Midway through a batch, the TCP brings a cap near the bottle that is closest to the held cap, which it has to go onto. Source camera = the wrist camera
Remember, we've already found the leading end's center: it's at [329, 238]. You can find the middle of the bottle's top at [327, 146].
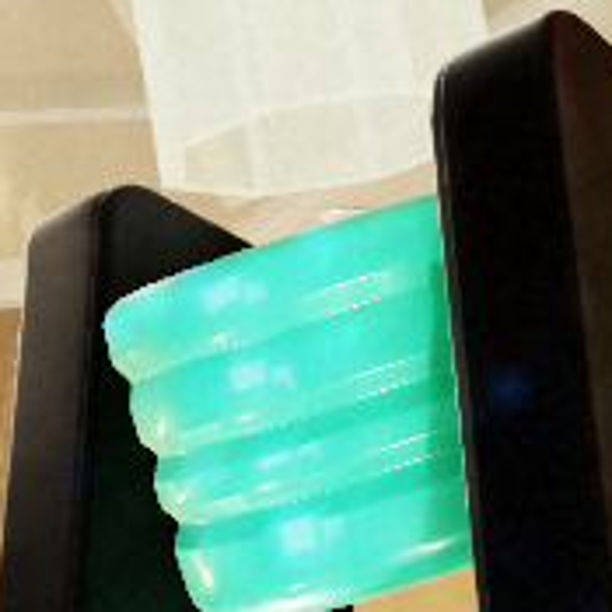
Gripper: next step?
Swing the cap's rear end 7 deg to the left and 9 deg toward the viewer, pivoting on its leading end. Shift the cap 2 mm away from the viewer. Then push it straight on.
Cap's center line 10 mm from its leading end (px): [385, 413]
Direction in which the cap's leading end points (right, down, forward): [-0.31, -0.95, 0.02]
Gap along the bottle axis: 6 mm
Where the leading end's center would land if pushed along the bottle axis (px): [311, 138]
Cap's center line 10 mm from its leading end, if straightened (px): [362, 418]
